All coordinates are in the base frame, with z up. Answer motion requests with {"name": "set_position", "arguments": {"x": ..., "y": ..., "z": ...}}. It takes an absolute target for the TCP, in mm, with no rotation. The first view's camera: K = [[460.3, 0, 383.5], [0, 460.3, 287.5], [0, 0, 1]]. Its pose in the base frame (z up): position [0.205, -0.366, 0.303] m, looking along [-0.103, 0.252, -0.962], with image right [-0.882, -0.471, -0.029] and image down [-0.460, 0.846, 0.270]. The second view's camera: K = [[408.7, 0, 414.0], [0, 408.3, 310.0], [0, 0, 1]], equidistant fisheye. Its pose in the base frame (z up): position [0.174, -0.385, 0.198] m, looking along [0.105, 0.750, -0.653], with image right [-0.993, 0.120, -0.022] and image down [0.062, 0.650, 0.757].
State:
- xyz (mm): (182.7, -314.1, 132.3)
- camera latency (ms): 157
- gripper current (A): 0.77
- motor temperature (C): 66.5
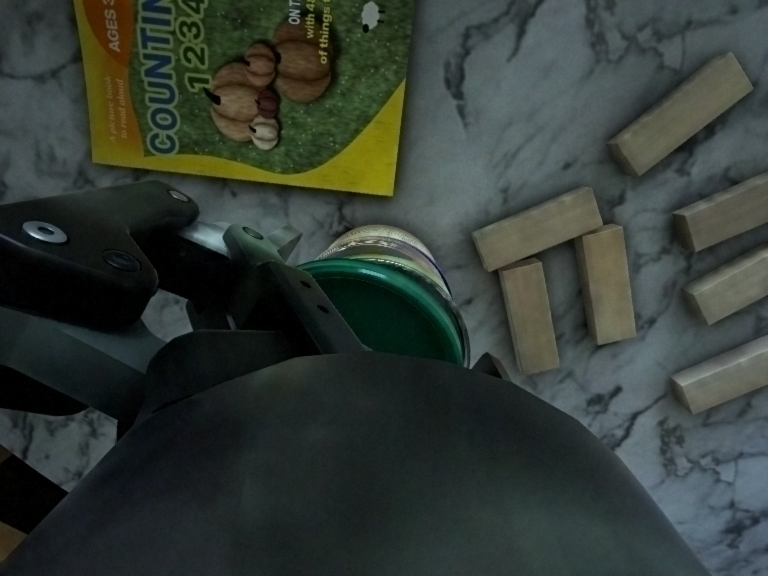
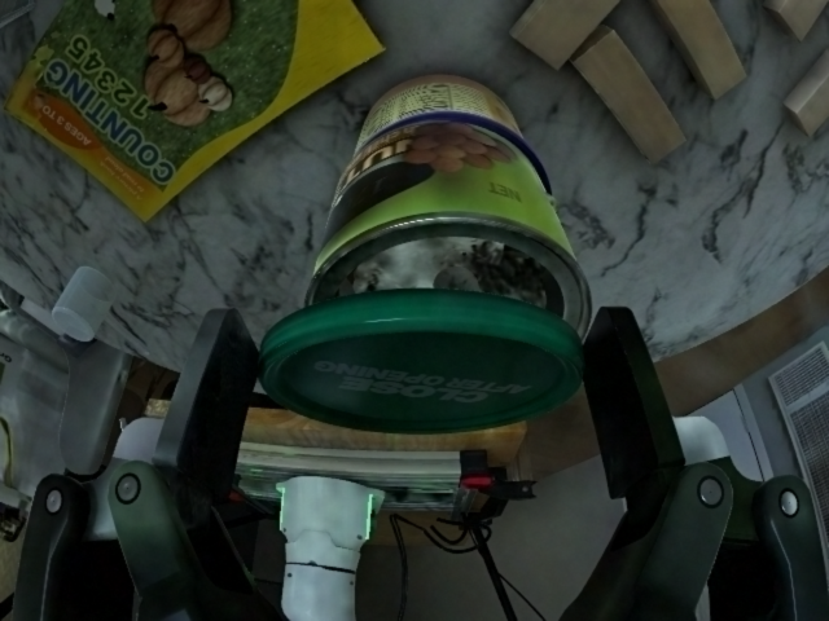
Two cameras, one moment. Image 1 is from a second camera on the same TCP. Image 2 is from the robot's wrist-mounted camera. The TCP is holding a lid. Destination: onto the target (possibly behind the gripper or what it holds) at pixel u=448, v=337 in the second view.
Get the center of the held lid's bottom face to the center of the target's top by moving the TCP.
{"name": "set_position", "arguments": {"x": 174.9, "y": -313.7, "z": 120.0}}
